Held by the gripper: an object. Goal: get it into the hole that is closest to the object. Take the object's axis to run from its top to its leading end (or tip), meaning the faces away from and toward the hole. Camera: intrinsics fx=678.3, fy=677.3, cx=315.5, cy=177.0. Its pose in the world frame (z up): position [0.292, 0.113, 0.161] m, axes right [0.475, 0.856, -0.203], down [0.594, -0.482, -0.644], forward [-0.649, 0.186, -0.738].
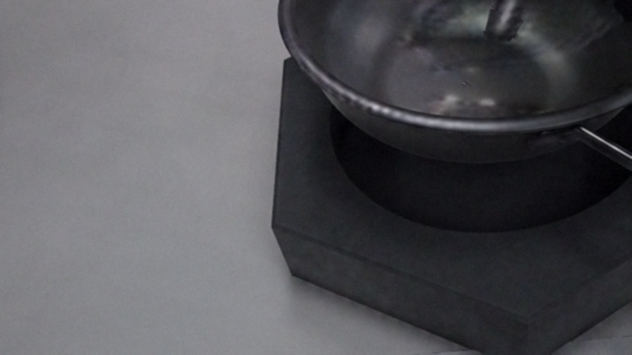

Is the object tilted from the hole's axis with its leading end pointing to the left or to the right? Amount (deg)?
left, 6°
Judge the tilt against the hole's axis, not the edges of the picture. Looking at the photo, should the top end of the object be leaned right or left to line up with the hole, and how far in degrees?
Left, 6°
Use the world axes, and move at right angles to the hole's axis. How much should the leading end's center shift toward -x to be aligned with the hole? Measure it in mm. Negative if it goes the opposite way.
-5
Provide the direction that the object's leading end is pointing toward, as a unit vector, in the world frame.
[-0.02, -0.12, -0.99]
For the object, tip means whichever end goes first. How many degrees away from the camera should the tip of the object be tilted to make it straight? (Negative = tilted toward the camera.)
3°
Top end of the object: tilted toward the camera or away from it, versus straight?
Away
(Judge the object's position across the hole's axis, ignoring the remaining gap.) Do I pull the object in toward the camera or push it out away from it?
Pull it in toward the camera, 3 mm.
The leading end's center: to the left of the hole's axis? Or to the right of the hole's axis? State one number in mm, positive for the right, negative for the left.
-4
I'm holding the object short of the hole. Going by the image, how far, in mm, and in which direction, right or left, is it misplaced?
4 mm, left
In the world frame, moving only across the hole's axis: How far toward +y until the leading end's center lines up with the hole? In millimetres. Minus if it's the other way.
1
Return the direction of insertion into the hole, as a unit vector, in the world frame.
[0.00, 0.00, -1.00]
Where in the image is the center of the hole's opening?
[482, 105]
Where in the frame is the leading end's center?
[466, 86]
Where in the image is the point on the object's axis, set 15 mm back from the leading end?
[470, 41]
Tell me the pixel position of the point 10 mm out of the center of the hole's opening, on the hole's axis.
[481, 78]
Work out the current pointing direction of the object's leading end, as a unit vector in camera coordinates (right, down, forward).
[0.09, 0.68, 0.72]
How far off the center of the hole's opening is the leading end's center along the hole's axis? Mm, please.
5 mm
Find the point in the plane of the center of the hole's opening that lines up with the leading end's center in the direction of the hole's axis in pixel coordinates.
[467, 98]
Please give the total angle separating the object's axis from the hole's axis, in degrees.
7°
